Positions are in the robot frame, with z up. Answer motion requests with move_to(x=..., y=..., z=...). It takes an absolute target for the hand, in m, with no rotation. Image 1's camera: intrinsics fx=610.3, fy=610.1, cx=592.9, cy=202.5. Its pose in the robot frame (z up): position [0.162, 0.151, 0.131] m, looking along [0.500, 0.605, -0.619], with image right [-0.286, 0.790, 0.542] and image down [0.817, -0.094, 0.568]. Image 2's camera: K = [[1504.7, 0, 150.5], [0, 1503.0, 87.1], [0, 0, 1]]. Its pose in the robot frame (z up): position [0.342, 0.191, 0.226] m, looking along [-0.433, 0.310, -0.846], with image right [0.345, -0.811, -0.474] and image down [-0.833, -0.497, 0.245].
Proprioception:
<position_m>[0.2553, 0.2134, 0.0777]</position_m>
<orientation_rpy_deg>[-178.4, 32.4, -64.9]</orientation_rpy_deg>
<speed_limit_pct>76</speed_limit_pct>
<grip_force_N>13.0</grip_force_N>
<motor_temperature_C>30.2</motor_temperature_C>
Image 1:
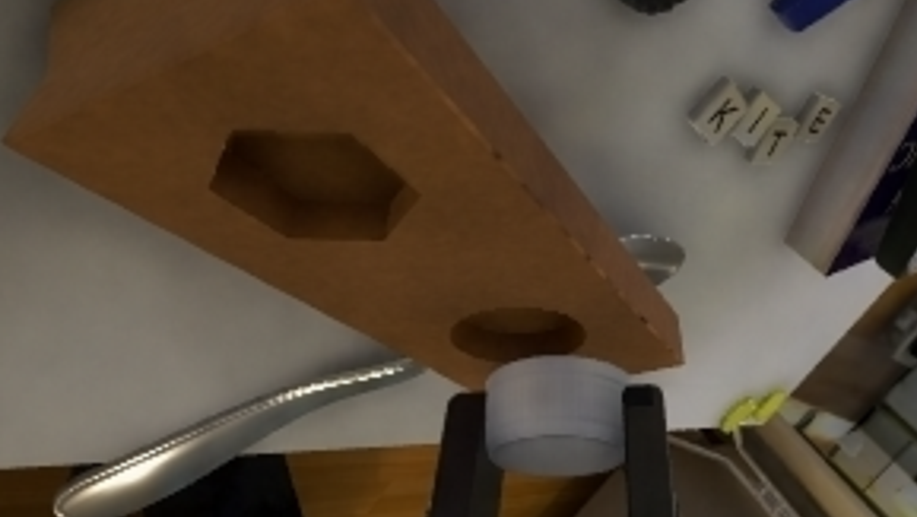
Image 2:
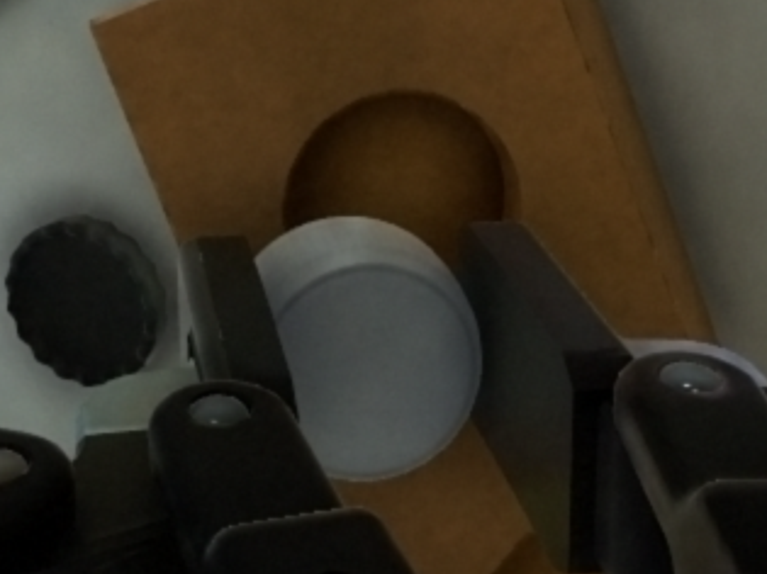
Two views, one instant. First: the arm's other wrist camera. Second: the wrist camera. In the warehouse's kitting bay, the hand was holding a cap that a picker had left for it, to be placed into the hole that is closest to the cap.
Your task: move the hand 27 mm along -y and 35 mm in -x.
move_to(x=0.2203, y=0.1864, z=0.0777)
